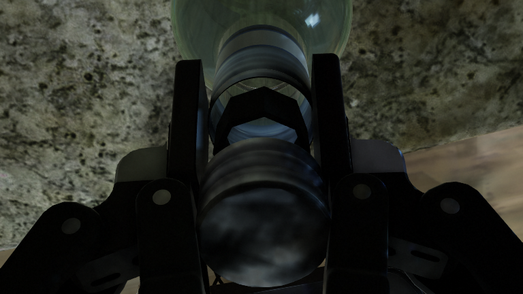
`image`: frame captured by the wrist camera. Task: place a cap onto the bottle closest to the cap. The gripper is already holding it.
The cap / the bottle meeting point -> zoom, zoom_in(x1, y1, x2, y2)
zoom_in(130, 60, 360, 290)
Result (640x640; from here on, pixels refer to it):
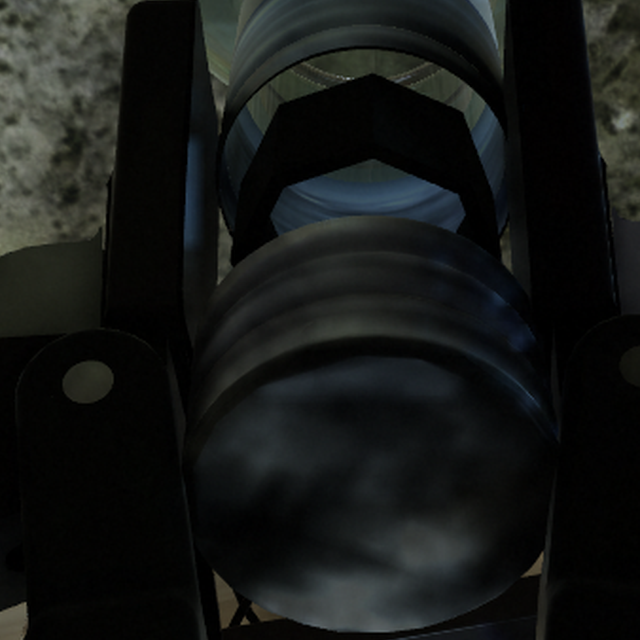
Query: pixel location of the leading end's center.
(368, 356)
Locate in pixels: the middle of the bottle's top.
(366, 267)
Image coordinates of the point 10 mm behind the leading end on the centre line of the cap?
(371, 432)
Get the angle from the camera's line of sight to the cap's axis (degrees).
37
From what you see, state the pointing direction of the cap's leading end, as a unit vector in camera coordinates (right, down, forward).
[-0.02, -0.55, 0.83]
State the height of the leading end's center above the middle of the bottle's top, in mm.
9.8
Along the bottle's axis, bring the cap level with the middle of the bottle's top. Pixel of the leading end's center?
(368, 296)
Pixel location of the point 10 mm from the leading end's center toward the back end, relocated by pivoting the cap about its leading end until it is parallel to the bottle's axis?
(368, 425)
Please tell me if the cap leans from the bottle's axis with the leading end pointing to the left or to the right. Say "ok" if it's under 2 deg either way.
ok
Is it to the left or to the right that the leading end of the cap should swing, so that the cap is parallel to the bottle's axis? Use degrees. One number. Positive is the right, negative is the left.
+1
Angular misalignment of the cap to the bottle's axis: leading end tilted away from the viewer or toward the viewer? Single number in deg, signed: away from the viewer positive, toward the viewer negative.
-4
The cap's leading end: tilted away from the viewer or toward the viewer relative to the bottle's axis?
Toward
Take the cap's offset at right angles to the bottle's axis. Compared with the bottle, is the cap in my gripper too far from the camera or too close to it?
It's too far from the camera.
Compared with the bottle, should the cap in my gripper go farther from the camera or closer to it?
It should go closer to the camera.
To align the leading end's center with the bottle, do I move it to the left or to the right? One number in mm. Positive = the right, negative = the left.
-0.1
